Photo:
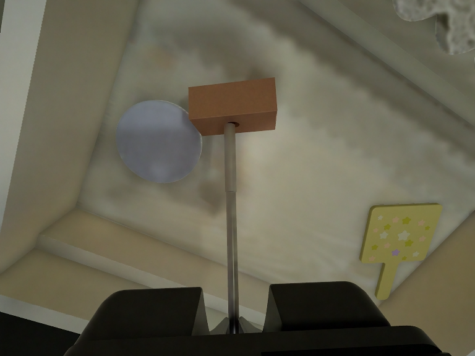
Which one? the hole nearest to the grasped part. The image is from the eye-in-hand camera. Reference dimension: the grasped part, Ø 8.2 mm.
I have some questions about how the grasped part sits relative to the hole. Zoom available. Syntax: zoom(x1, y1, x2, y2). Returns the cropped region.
zoom(190, 80, 290, 180)
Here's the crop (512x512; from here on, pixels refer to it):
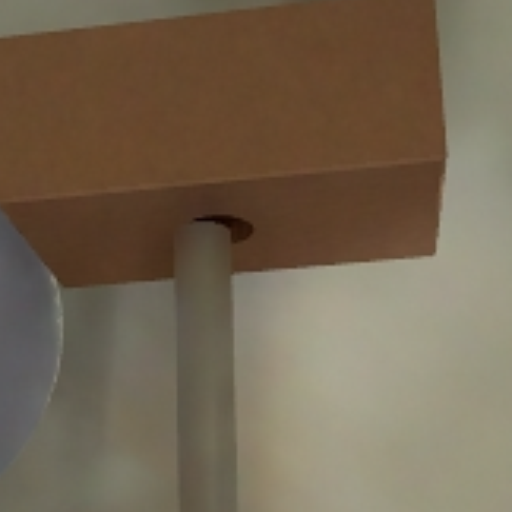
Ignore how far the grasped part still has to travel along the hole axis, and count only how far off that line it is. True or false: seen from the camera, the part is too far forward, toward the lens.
True
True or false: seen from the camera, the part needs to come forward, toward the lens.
False
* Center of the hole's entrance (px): (217, 231)
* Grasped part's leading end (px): (202, 233)
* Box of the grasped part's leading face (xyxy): [173, 221, 230, 245]
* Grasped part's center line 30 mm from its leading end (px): (206, 434)
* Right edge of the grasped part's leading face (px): (230, 233)
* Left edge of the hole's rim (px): (180, 232)
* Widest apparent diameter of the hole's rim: 73 px
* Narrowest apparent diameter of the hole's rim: 30 px
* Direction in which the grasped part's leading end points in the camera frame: [-0.03, -0.98, 0.18]
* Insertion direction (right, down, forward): [-0.04, -0.98, 0.17]
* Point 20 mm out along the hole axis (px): (222, 358)
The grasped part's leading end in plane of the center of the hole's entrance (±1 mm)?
No
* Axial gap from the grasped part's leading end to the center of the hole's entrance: 3.0 mm
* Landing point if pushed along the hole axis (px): (201, 214)
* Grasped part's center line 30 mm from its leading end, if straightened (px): (210, 434)
